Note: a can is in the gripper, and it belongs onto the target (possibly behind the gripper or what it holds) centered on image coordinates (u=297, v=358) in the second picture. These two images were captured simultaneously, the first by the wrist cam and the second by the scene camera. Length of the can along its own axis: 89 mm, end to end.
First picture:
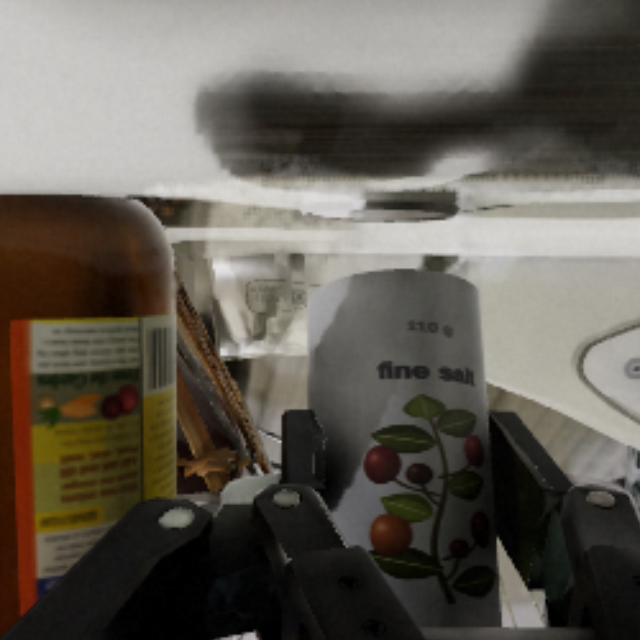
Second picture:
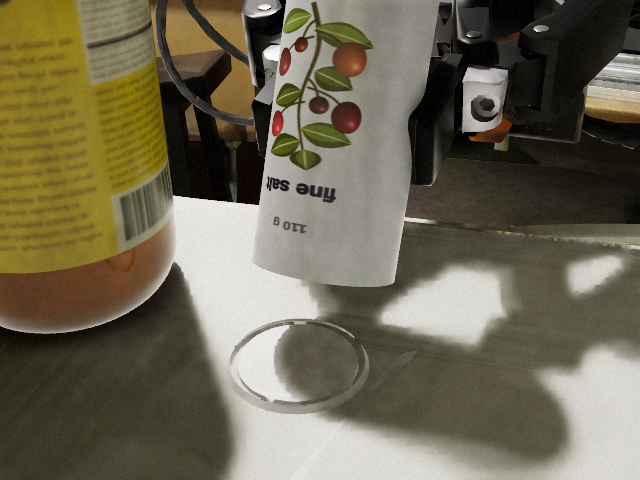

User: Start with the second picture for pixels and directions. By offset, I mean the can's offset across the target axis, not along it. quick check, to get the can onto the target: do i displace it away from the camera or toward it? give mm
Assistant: toward the camera, 13 mm

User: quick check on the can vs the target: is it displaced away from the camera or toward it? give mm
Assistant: away from the camera, 13 mm

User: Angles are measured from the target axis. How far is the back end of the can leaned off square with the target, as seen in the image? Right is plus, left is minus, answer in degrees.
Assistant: 9°

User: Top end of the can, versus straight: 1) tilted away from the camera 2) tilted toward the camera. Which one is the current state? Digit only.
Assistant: 1

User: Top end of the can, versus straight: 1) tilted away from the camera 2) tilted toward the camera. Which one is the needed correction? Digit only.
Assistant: 2

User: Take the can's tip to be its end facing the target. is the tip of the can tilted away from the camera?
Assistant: no

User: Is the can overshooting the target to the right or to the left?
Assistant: right
